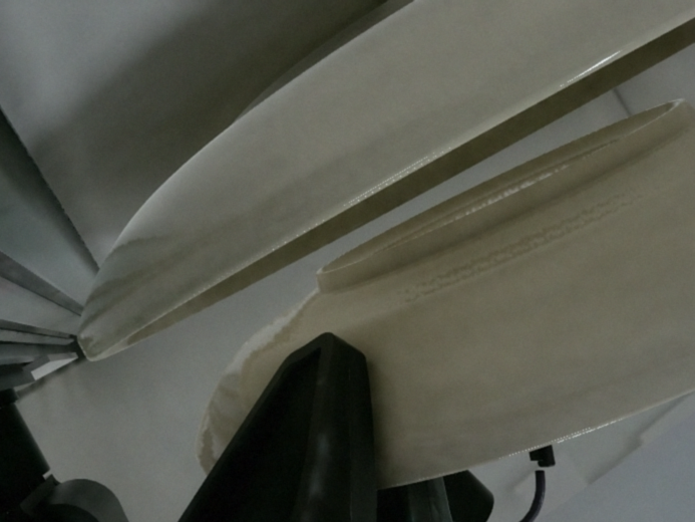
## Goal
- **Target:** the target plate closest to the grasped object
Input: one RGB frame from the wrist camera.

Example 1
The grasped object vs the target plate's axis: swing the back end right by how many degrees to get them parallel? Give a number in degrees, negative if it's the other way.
3
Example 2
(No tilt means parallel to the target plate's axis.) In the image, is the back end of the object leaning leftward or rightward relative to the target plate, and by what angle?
Leftward, 3°
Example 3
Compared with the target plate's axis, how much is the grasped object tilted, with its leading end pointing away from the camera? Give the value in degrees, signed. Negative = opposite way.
-2
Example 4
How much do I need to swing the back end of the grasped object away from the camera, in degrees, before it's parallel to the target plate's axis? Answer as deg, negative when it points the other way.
-2
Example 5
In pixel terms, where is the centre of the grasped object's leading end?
(484, 190)
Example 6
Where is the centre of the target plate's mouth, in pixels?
(458, 166)
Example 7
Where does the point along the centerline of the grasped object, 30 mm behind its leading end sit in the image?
(530, 289)
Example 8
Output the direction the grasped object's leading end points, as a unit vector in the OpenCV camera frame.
[-0.44, -0.89, -0.07]
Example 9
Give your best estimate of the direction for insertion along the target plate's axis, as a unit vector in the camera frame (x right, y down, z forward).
[-0.47, -0.88, -0.03]
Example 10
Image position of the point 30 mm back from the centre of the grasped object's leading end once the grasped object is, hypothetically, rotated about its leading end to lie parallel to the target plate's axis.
(535, 287)
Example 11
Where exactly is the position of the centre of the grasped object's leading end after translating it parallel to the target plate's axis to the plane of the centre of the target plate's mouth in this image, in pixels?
(469, 162)
